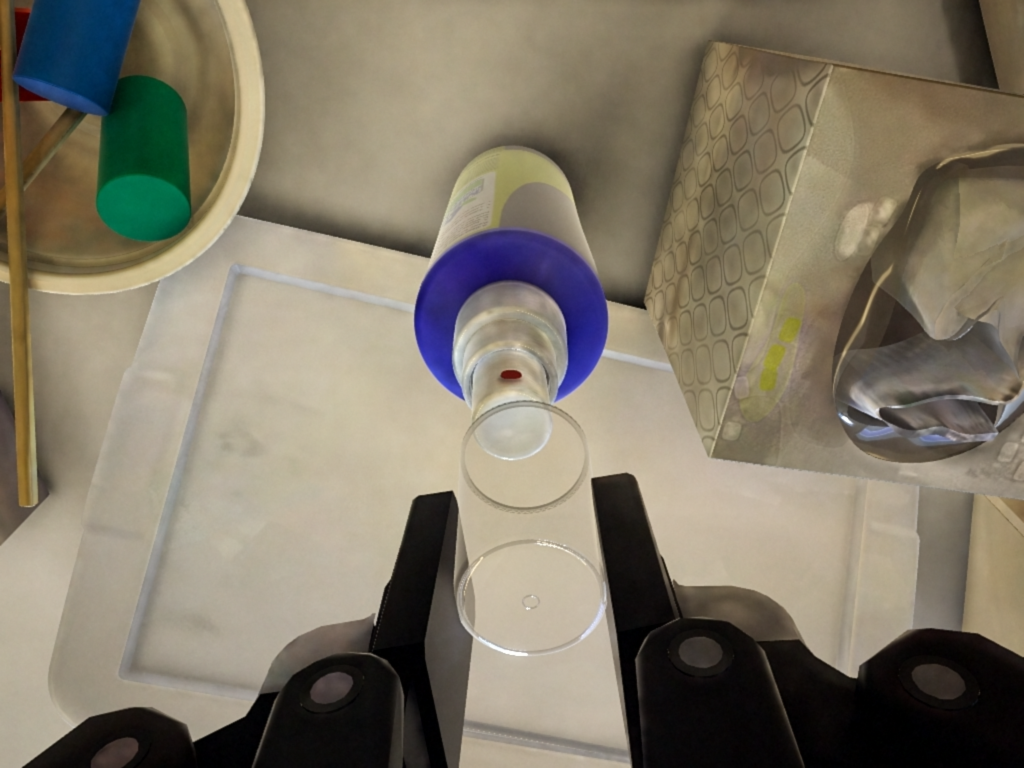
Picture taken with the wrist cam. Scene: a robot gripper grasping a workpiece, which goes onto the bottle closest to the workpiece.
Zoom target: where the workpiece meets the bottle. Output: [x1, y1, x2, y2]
[350, 310, 690, 650]
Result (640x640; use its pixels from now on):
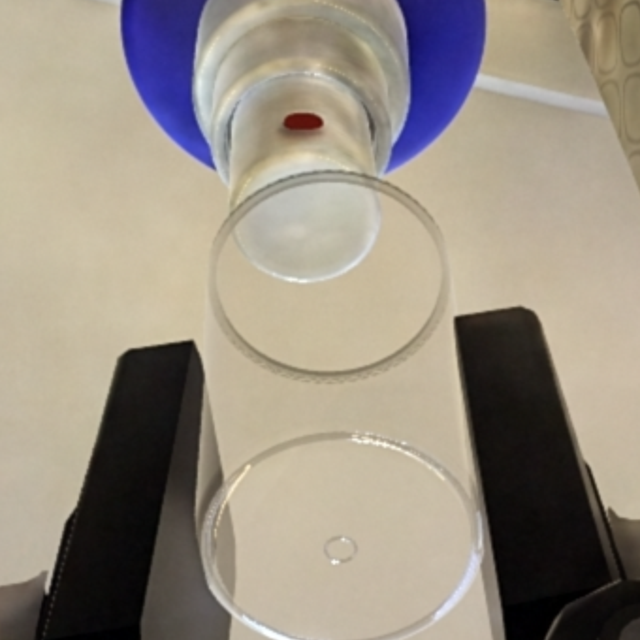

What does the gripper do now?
Shift the workpiece 2.3 mm to the left and 2.1 mm away from the viewer. Then guide it straight on.

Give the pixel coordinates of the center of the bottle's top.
(304, 220)

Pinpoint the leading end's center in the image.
(328, 278)

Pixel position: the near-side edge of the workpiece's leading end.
(328, 169)

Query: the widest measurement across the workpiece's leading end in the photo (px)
244 px

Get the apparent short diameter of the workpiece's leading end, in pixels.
208 px

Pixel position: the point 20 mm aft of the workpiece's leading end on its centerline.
(334, 406)

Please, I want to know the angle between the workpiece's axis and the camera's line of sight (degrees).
31.4 degrees

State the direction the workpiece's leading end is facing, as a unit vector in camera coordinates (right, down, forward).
[-0.01, -0.44, 0.90]

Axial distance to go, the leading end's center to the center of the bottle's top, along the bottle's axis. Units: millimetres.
14.8 mm

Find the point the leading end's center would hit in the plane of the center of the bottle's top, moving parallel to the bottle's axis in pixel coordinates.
(327, 202)

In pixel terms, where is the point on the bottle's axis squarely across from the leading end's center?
(304, 297)

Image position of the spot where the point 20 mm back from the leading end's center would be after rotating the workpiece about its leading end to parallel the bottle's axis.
(331, 406)
